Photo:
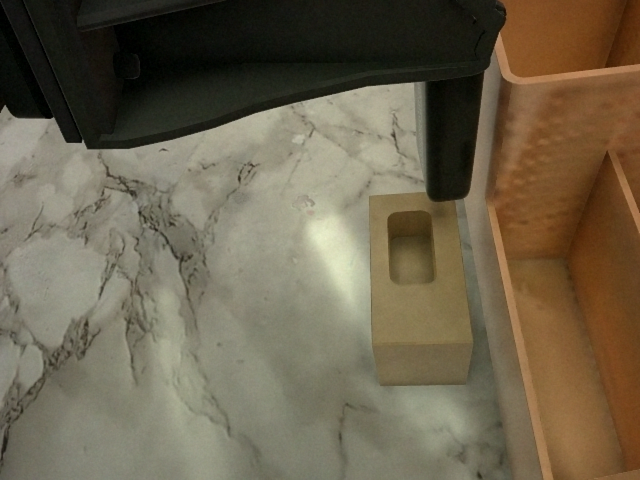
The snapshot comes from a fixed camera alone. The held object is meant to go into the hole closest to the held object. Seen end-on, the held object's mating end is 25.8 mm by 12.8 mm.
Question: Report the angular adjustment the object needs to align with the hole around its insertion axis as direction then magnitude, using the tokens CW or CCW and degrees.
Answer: CW 4.7

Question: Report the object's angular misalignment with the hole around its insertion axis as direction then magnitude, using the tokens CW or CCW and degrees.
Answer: CCW 4.7

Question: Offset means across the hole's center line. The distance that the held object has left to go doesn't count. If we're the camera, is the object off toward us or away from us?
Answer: away from us

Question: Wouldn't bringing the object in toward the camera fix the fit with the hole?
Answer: Yes

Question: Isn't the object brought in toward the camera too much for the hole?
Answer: No

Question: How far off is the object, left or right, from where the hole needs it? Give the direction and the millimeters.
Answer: 9.3 mm right

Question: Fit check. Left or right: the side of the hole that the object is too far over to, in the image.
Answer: Right

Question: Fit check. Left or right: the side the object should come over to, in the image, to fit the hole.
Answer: Left
